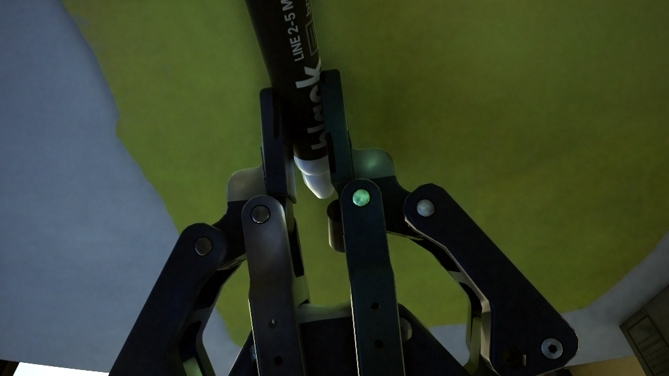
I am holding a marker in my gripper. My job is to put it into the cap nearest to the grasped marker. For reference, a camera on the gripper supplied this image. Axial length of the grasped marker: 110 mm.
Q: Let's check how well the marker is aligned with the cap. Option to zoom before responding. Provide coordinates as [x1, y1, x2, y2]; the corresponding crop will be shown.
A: [240, 80, 420, 260]
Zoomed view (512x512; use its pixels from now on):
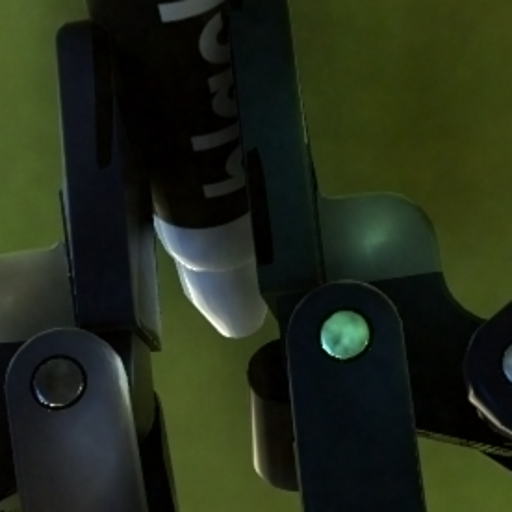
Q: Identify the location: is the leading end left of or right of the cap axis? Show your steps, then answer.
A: Leading end at [239, 318], cap at [290, 369]
Gap along the axis ≈ 17.8 mm
Pushed straight in, it lands at [252, 389]
Its miss has a component of 40.5 px left
Scale that way ≈ 5.84 px/mm
Offset = 40.5 / 5.84 = 6.9 mm
=> Left
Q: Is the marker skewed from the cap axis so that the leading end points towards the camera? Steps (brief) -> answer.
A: If it were straight, the marker would be seen about 44° from end-on
It's seen about 41° from end-on
Its tail end leans 44 - 41 = 3° towards the camera, so its leading end points away from the camera
=> No
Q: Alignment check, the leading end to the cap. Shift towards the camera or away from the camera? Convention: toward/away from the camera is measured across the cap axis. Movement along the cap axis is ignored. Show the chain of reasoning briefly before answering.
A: Leading end at [239, 318], cap at [290, 369]
Gap along the axis ≈ 17.8 mm
Pushed straight in, it lands at [252, 389]
Its miss has a component of 14.2 px towards the camera
Scale that way ≈ 4.48 px/mm
Offset = 14.2 / 4.48 = 3.2 mm
=> Away
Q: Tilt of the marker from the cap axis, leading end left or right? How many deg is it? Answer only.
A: Right, 2°
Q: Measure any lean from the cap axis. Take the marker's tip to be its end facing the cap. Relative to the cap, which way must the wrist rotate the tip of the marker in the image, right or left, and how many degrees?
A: Left, 2 degrees
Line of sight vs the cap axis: 41°
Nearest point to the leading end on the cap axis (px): [280, 297]
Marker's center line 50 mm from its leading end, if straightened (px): [189, 41]
